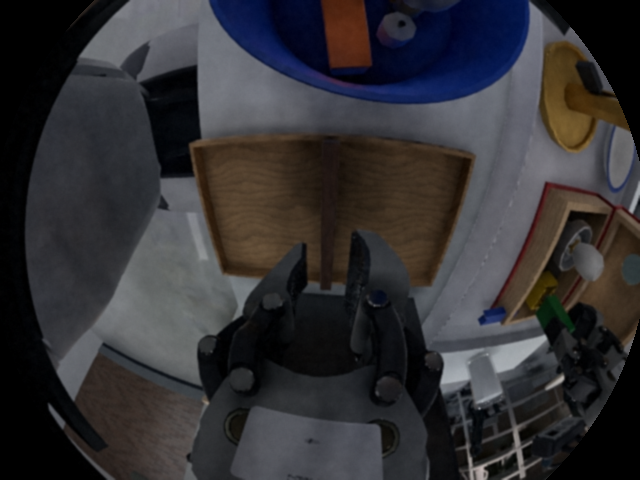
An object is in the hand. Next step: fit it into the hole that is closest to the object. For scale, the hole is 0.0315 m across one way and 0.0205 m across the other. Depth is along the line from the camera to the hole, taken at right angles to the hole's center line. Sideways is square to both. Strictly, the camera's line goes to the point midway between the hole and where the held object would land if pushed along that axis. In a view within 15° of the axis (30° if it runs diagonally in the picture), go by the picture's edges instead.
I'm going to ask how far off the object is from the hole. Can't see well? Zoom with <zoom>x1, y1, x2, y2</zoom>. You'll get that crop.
<zoom>490, 250, 590, 350</zoom>
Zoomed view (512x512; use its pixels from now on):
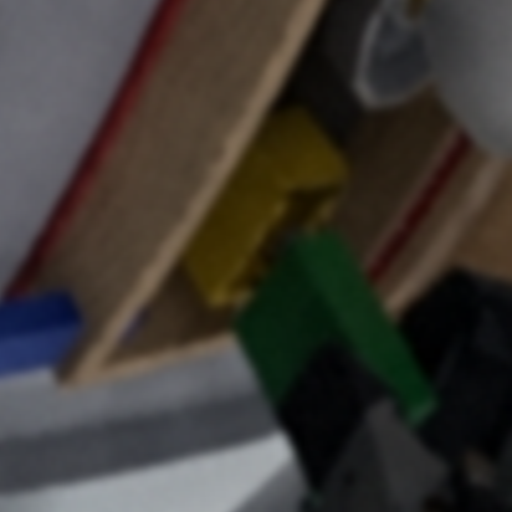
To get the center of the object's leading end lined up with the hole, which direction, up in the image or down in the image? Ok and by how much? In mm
Up, 3.3 mm
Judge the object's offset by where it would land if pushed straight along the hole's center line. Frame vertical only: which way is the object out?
Toward the bottom
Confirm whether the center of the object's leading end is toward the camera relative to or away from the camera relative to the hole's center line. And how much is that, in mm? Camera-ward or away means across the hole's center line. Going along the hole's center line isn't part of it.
Can't tell exactly from this view: somewhere between 4.0 mm toward and 11.0 mm away. A closer look or another angle would help.
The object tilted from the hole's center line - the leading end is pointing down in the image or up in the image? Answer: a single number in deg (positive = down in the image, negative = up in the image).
-1
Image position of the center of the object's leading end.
x=273, y=253
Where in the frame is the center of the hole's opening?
x=282, y=242
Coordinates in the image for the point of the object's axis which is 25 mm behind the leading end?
x=321, y=337
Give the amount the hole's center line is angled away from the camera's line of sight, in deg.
69°
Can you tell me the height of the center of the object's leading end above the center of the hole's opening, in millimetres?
0.9 mm
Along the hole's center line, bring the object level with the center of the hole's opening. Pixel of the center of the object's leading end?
x=271, y=250
